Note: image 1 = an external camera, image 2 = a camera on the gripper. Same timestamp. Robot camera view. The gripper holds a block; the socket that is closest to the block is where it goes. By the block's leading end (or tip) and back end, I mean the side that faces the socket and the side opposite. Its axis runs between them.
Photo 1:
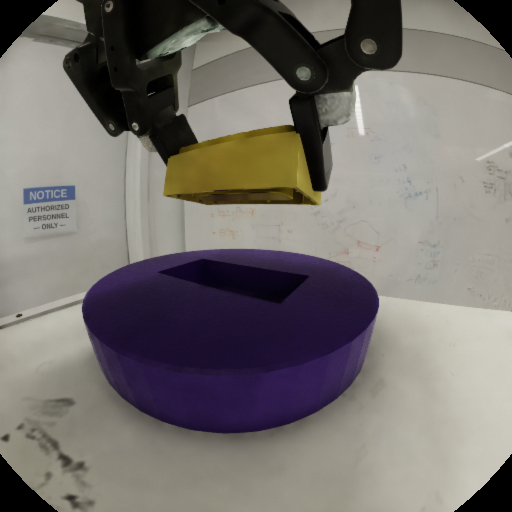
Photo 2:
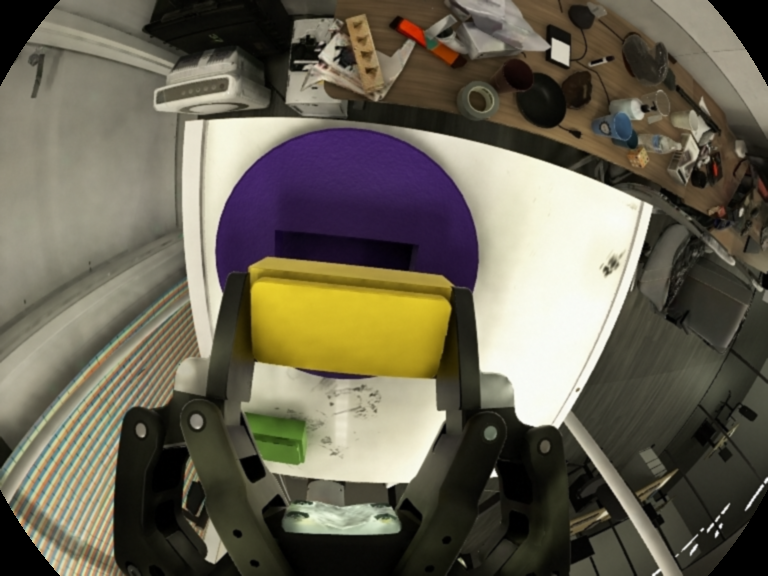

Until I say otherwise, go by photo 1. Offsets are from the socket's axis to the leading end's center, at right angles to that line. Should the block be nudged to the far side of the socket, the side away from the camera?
Yes
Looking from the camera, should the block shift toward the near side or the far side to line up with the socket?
Far side
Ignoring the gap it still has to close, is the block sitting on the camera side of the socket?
Yes
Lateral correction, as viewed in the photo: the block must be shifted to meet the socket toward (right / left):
Left
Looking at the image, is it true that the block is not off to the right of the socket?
No
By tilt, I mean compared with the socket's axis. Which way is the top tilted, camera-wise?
Away from the camera.
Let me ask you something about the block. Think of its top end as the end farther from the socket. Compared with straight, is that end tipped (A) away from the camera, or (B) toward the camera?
A
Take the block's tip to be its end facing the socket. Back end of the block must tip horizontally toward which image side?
Left
